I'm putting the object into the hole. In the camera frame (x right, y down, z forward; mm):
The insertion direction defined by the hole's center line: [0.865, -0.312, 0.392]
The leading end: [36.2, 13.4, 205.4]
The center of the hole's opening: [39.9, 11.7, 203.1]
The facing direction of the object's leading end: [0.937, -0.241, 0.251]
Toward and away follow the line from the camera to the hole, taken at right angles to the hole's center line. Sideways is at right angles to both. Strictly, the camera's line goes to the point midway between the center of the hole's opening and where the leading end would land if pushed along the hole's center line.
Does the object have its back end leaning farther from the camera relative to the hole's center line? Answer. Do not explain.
Yes

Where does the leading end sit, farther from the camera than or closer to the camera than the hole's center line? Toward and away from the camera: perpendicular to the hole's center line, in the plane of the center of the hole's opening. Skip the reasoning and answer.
Farther

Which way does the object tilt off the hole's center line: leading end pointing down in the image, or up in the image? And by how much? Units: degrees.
6° down
